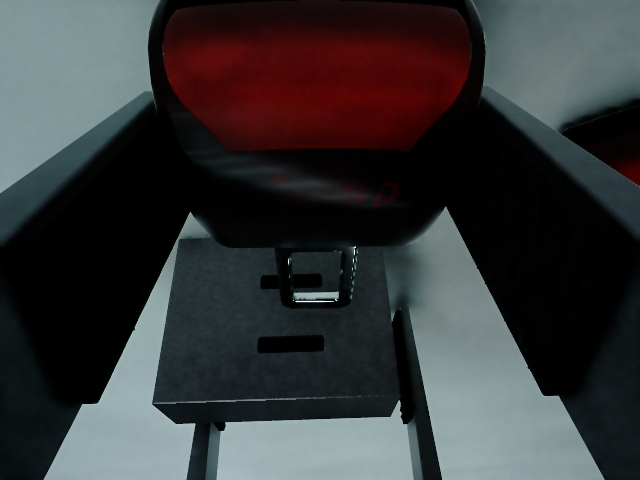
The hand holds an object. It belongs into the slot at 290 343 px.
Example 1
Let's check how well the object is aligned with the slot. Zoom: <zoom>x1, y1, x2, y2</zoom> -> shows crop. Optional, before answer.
<zoom>140, 150, 470, 480</zoom>
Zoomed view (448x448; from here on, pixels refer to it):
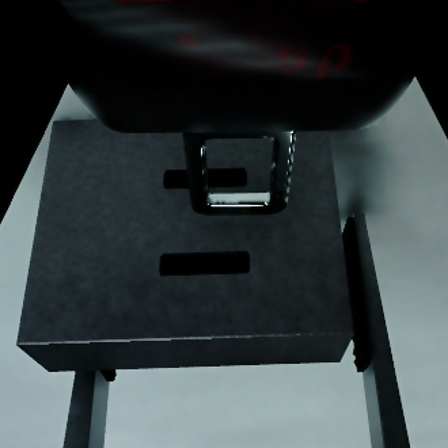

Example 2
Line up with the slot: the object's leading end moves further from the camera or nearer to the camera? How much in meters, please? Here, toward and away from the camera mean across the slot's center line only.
0.0016 m further

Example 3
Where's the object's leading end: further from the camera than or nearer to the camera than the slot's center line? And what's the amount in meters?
0.0016 m nearer

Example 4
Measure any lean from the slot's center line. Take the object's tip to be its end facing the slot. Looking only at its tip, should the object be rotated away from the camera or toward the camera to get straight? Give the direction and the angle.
Away from the camera, 4°

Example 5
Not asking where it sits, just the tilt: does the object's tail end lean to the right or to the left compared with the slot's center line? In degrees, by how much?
2° right

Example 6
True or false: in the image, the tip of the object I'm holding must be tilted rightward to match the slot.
True

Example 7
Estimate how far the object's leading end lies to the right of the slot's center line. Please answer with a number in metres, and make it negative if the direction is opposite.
0.0094

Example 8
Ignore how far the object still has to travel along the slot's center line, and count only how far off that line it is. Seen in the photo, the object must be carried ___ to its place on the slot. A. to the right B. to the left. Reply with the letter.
B

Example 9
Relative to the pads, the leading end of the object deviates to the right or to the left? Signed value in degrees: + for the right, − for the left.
-1

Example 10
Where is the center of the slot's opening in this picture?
[204, 263]

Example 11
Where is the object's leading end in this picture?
[239, 210]

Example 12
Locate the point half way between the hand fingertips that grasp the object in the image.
[240, 0]

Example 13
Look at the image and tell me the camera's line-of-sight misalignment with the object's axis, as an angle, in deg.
29

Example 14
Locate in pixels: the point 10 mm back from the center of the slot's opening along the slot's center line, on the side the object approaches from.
[202, 248]

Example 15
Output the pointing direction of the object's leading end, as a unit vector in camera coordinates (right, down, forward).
[-0.01, 0.61, 0.79]

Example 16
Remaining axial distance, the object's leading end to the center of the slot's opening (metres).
0.0326 m

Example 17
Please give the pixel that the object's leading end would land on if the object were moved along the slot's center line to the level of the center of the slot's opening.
[241, 264]
